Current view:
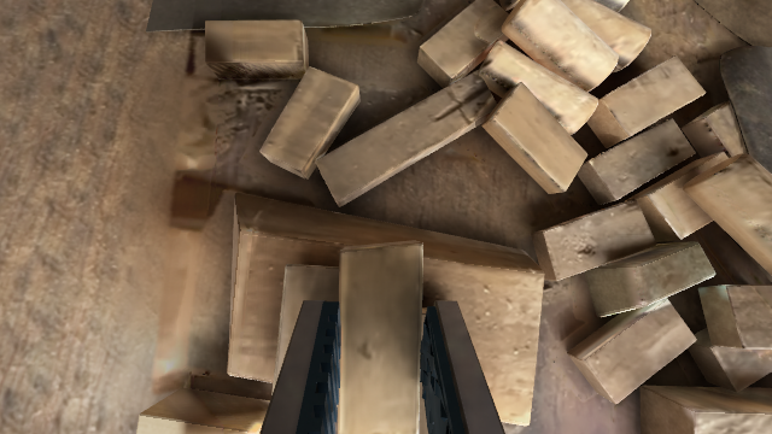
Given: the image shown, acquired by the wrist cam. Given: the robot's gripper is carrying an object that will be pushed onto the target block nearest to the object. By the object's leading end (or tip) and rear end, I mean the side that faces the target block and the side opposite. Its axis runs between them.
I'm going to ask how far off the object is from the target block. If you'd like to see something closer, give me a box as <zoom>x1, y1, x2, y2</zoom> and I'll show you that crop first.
<zoom>210, 44, 600, 434</zoom>
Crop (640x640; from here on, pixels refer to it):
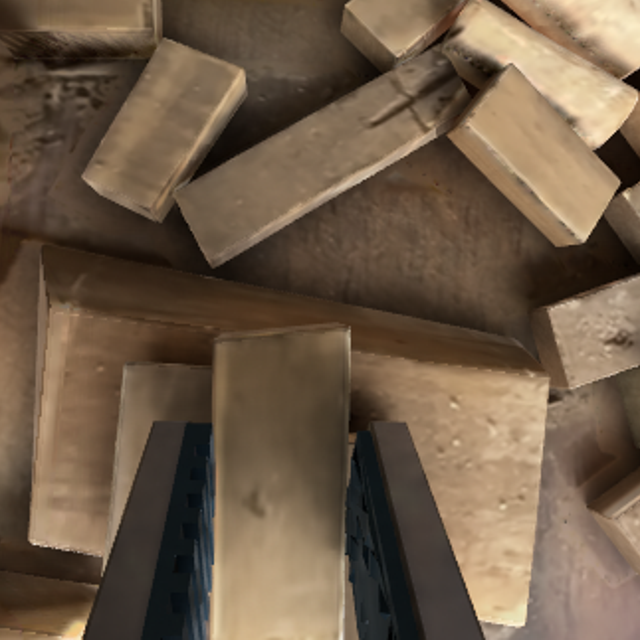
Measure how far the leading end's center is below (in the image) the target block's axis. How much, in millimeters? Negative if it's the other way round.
-3.6
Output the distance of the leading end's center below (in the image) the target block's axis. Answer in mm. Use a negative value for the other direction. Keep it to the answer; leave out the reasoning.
-3.6
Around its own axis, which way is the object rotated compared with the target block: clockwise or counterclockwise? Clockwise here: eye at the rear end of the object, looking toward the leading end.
Counterclockwise
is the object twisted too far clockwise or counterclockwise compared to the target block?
counterclockwise
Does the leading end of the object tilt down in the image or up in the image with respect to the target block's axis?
Up
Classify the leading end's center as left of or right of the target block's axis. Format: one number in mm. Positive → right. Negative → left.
20.9
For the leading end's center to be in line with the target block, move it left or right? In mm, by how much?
Left, 20.9 mm
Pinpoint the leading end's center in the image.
(277, 461)
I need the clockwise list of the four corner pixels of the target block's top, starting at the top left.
(122, 359), (242, 365), (227, 599), (97, 594)
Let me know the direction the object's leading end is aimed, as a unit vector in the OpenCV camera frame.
[-0.04, 0.02, 1.00]
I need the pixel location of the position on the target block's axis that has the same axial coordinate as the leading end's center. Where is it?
(166, 481)
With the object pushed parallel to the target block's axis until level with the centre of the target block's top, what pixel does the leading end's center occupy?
(277, 455)
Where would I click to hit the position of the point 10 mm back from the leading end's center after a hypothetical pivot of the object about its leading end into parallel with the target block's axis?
(277, 473)
